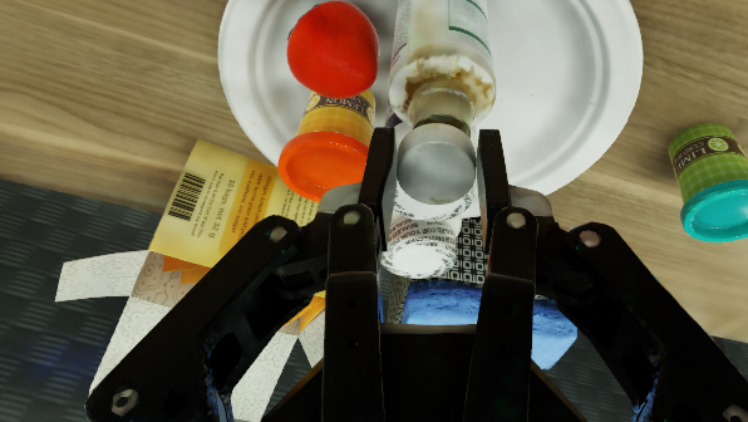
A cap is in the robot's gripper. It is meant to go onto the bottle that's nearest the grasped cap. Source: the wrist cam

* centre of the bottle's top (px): (441, 134)
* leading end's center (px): (436, 155)
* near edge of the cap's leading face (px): (437, 122)
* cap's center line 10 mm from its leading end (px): (436, 173)
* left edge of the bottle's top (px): (411, 134)
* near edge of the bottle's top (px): (442, 113)
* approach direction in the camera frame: [0.02, -0.72, 0.70]
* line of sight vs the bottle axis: 47 deg
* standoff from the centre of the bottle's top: 10.3 mm
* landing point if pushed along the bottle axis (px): (437, 134)

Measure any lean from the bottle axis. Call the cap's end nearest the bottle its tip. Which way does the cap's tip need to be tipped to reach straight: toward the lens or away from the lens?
Toward the lens, by 13°.

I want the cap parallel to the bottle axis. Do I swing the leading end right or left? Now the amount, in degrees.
0 deg

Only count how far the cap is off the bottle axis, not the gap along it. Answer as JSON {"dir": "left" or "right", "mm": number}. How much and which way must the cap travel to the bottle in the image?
{"dir": "right", "mm": 1.6}

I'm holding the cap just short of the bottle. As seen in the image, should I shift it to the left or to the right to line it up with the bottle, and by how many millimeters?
To the right, 1.6 mm
